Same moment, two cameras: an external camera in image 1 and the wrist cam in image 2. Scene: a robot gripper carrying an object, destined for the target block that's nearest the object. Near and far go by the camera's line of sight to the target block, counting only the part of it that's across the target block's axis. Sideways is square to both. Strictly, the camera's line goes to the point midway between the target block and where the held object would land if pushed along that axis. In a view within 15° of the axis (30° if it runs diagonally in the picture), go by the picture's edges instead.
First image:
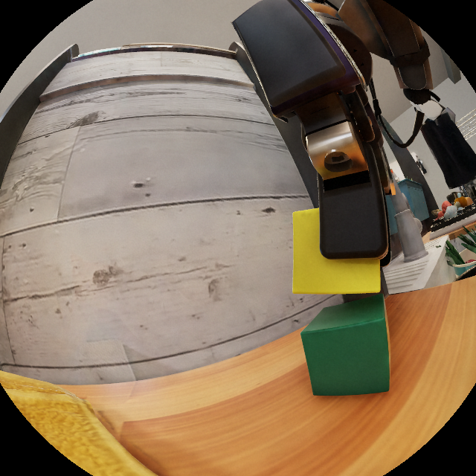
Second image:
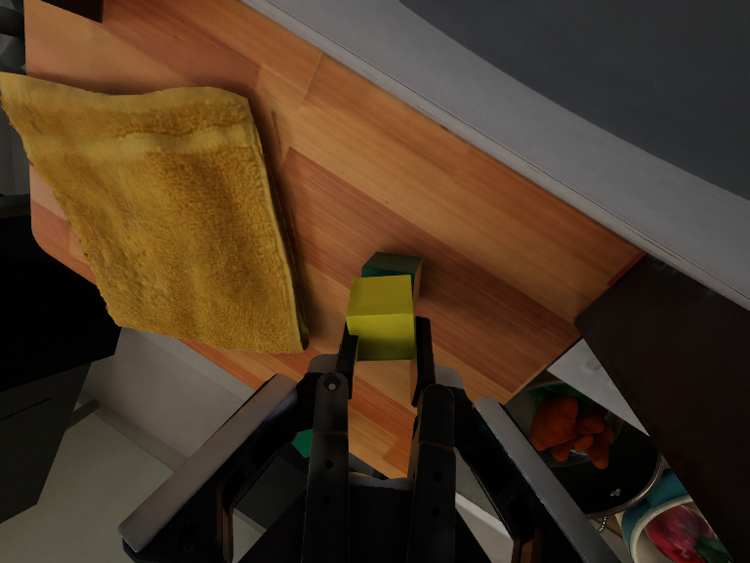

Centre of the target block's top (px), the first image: (347, 311)
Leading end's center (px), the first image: (339, 292)
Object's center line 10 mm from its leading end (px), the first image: (339, 266)
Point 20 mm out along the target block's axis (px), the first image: (334, 261)
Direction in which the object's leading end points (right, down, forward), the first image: [-0.06, 0.97, -0.25]
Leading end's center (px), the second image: (383, 298)
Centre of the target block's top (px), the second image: (386, 295)
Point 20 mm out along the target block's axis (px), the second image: (376, 311)
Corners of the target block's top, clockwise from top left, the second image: (361, 266), (415, 273), (410, 322), (360, 314)
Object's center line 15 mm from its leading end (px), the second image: (383, 318)
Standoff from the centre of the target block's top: 8 mm
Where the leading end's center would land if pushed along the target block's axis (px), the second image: (387, 292)
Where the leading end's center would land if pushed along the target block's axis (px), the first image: (343, 312)

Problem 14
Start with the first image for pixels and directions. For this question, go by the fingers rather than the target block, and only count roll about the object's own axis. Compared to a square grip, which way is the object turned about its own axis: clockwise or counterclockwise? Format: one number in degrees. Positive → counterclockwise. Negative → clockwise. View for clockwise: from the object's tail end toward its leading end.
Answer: 11.0

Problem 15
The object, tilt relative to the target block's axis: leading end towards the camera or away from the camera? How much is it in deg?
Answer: 9.9° towards

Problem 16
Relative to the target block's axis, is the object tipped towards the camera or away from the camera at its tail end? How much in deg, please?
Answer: 9.9° away

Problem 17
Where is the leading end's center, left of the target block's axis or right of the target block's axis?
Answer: Left

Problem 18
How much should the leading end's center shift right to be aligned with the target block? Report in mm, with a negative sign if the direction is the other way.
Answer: 1

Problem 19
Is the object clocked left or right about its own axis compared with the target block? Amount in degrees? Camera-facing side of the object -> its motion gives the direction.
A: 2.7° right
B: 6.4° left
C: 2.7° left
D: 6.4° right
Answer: D

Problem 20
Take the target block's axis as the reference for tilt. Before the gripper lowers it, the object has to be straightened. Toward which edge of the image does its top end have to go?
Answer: Left

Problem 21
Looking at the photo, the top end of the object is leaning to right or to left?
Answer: right

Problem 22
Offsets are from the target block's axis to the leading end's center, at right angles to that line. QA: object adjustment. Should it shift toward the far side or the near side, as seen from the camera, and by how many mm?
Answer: Near side, 1 mm

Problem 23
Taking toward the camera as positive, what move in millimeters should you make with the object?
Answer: 1 mm
